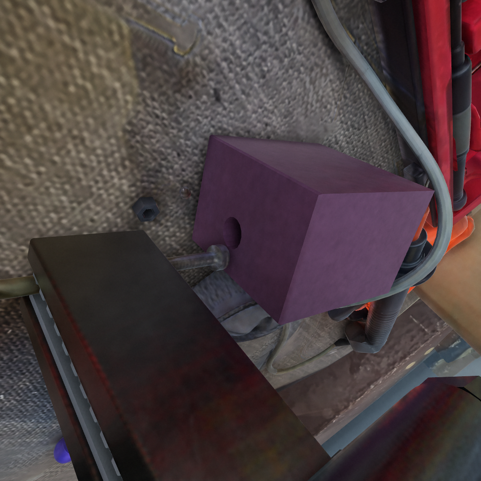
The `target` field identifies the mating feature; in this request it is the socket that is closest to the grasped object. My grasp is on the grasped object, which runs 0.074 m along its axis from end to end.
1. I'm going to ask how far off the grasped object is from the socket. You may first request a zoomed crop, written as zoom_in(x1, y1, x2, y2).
zoom_in(120, 190, 260, 330)
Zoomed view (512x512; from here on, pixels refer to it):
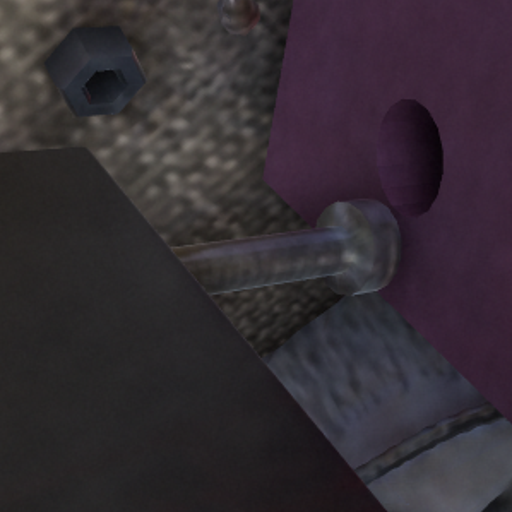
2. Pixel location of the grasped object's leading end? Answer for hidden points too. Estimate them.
(379, 243)
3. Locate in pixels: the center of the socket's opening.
(409, 158)
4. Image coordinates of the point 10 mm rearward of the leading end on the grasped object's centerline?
(275, 259)
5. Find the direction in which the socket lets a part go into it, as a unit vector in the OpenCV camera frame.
[0.80, -0.09, 0.59]
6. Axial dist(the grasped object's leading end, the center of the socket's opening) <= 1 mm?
yes
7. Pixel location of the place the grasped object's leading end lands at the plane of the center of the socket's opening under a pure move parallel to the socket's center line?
(385, 242)
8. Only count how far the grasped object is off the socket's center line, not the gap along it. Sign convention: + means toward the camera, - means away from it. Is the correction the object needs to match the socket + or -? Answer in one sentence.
The correction is +.
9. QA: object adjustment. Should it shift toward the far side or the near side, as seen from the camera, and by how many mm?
Near side, 5 mm
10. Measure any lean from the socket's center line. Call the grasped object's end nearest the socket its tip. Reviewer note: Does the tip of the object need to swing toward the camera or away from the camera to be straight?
The tip needs to swing 8° toward the camera.
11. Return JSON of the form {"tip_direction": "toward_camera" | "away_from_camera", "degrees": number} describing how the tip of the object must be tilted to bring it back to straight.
{"tip_direction": "toward_camera", "degrees": 8}
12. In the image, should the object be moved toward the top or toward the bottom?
Top
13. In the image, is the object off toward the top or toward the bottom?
Bottom
